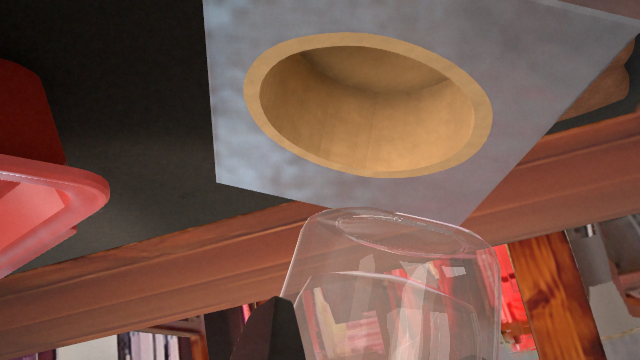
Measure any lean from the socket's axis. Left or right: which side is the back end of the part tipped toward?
Left

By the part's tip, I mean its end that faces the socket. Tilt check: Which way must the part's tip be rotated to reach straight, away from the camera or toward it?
The tip must be rotated 8° away from the camera.

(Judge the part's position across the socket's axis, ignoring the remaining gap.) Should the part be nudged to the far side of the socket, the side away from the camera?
No

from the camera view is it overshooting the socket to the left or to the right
to the right

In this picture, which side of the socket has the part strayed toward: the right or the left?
It has strayed toward the right.
